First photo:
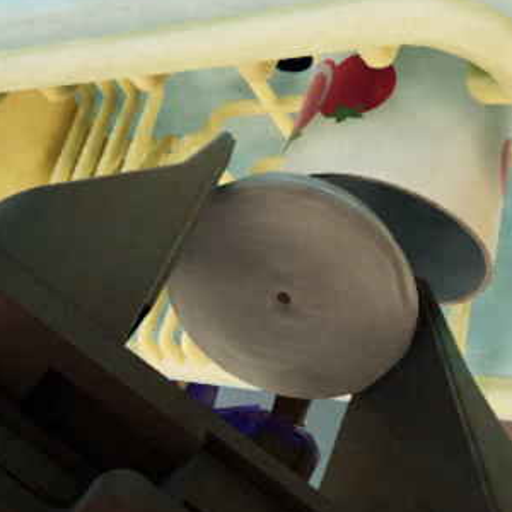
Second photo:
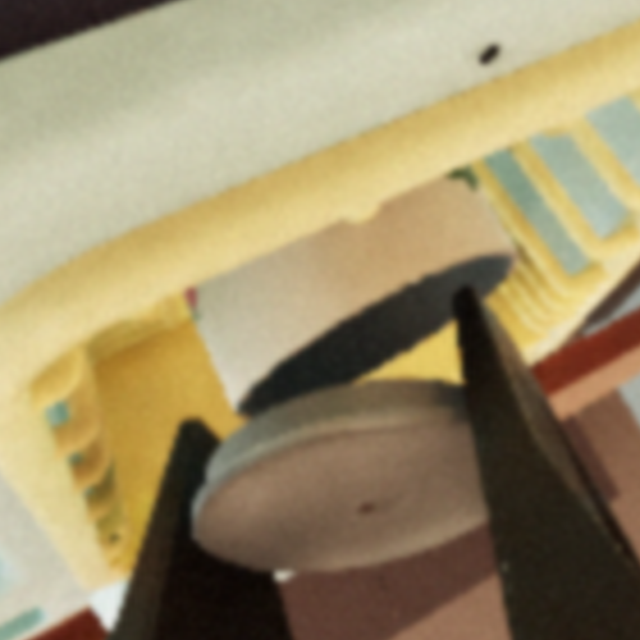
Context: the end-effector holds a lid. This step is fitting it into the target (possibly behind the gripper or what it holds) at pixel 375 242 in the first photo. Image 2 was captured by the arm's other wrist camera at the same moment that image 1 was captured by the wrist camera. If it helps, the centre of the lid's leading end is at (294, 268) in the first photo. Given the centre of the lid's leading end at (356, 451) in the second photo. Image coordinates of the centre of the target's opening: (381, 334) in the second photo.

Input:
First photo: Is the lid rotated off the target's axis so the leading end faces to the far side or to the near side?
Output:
Far side
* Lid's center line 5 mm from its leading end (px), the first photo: (288, 287)
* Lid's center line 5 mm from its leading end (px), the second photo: (363, 487)
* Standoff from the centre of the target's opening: 10.5 mm
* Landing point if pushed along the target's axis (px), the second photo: (323, 380)
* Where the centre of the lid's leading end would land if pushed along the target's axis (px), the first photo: (310, 218)
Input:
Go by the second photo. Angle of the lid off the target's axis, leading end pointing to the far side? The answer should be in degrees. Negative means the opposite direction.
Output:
+17
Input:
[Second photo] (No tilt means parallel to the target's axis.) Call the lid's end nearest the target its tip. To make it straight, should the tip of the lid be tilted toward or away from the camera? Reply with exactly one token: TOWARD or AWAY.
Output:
TOWARD
